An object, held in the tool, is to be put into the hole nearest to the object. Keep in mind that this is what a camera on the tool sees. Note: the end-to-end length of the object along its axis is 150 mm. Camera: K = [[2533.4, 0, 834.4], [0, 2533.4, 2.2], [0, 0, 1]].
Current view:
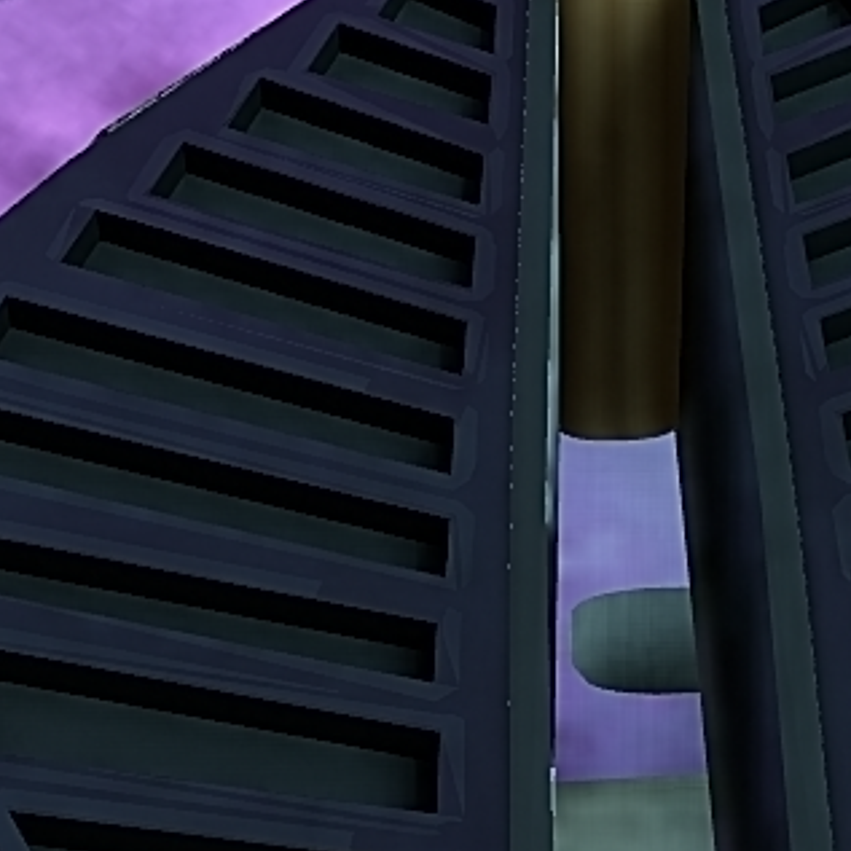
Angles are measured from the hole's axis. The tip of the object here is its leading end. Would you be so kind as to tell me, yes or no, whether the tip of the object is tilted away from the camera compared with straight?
Yes
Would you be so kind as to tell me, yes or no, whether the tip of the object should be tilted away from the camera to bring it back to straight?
No
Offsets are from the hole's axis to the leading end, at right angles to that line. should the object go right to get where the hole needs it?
yes
